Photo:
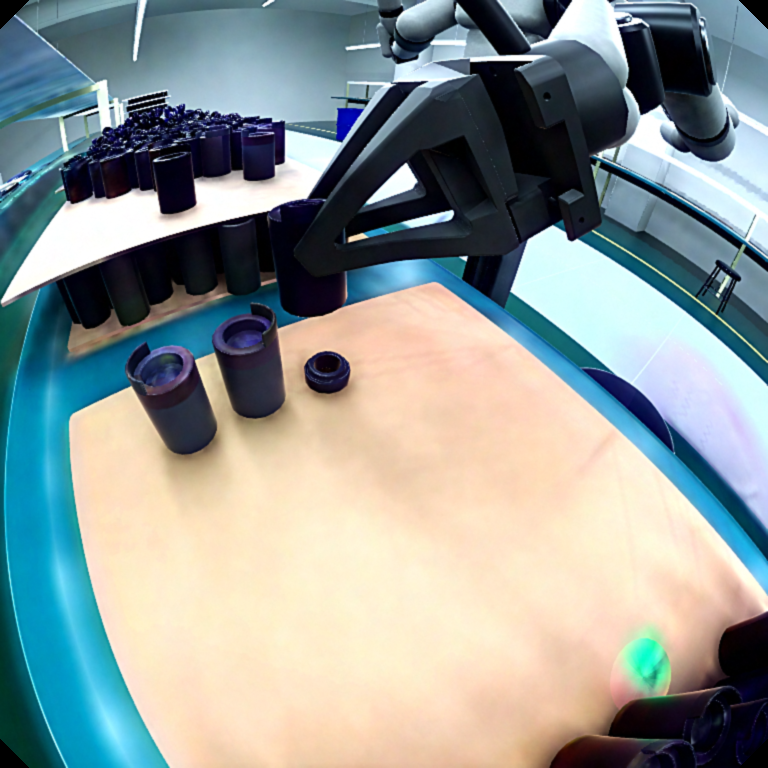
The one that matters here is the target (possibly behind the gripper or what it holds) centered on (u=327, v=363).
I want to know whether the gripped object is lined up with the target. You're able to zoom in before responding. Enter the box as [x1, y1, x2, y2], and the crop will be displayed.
[160, 110, 470, 420]
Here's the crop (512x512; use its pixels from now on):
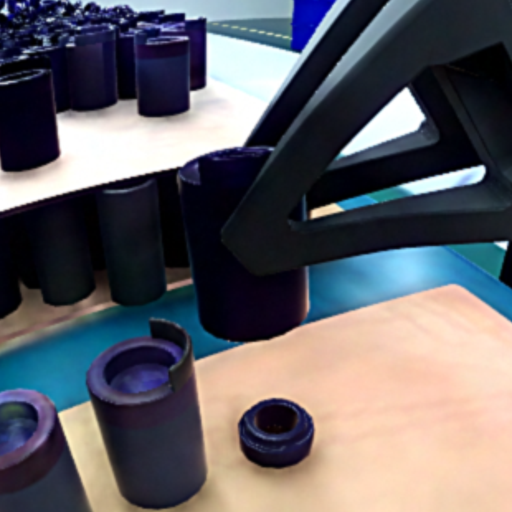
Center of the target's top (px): (276, 418)
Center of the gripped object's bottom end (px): (254, 312)
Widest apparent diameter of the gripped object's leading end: 110 px
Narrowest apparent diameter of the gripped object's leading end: 58 px
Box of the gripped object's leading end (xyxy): [199, 284, 308, 344]
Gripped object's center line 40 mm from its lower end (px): (241, 175)
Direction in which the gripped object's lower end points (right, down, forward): [-0.03, 0.69, 0.72]

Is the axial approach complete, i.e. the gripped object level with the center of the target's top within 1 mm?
No
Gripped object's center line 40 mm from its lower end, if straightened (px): (252, 175)
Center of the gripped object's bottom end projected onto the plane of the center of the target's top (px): (257, 420)

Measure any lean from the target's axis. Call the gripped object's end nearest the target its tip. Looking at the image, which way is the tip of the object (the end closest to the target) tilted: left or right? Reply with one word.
right

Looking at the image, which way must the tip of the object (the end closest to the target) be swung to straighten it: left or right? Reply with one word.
left

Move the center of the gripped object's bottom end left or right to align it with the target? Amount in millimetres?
Right, 6.0 mm

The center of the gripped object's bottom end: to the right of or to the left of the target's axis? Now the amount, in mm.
Left, 6.0 mm
